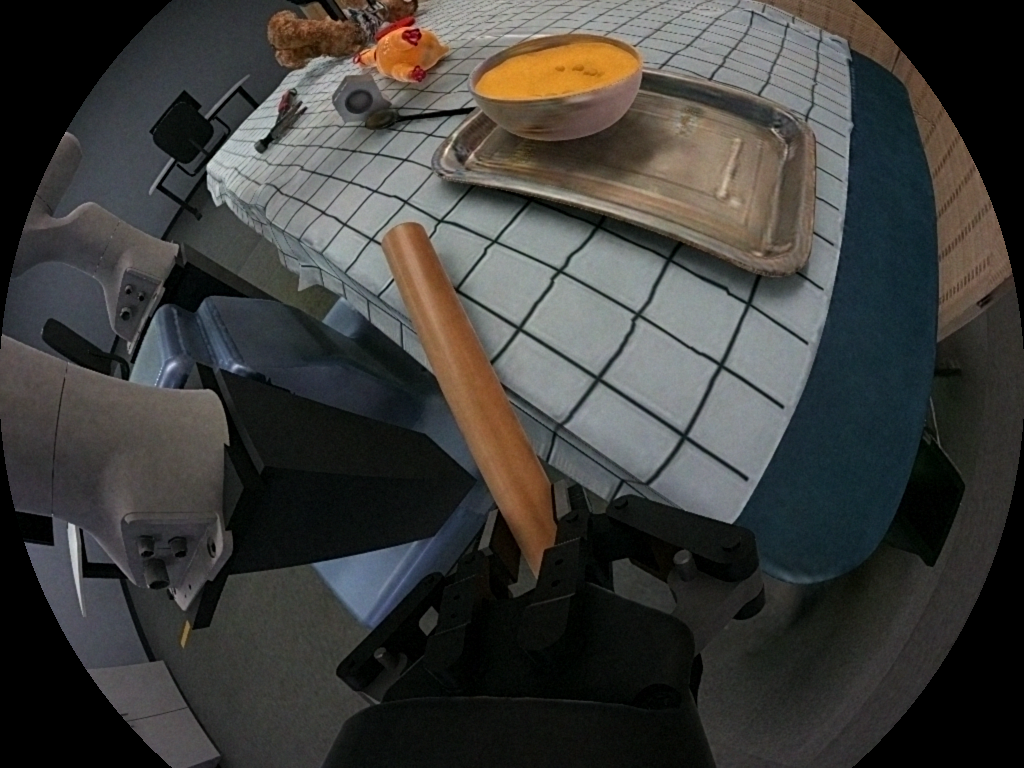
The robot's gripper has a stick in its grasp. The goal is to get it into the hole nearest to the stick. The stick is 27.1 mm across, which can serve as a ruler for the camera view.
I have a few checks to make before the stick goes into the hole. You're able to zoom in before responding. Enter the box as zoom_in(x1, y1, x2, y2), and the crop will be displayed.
zoom_in(110, 0, 580, 470)
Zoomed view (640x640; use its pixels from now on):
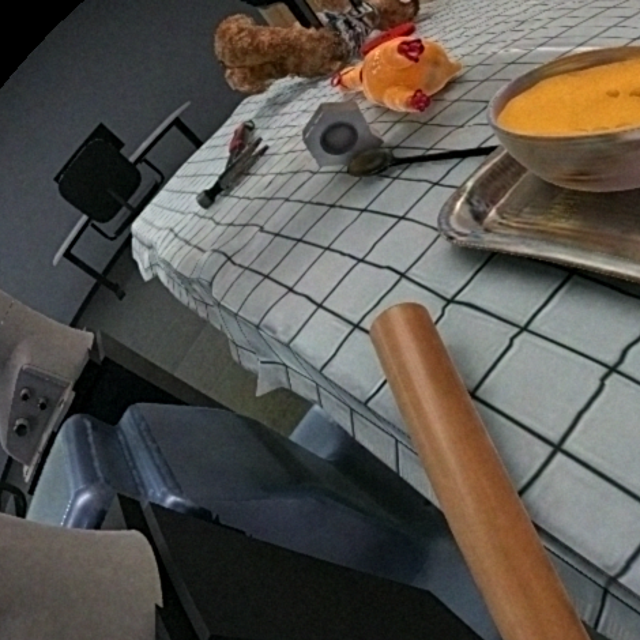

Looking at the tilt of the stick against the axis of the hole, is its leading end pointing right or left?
Left

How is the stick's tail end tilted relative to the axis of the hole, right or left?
Right

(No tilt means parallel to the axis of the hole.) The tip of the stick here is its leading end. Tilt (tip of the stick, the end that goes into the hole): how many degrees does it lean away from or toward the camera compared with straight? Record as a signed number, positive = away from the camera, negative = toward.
-11.5°

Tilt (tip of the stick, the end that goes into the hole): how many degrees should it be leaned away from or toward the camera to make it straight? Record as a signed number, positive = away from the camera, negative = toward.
11.5°

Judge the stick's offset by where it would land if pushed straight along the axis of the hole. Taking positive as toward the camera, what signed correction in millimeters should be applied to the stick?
+10.0 mm

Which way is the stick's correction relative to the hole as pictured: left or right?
Left
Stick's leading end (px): (398, 323)
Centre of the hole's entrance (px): (338, 138)
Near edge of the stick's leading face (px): (392, 304)
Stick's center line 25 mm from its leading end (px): (417, 367)
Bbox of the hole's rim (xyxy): [319, 121, 357, 155]
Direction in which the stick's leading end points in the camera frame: [-0.44, -0.88, 0.15]
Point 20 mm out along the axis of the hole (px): (340, 145)

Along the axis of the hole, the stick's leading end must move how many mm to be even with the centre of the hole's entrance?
Hard to tell at this size: roughly 230 to 274 mm. A closer look would settle it.
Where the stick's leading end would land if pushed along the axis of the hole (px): (343, 148)
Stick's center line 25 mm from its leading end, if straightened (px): (411, 361)
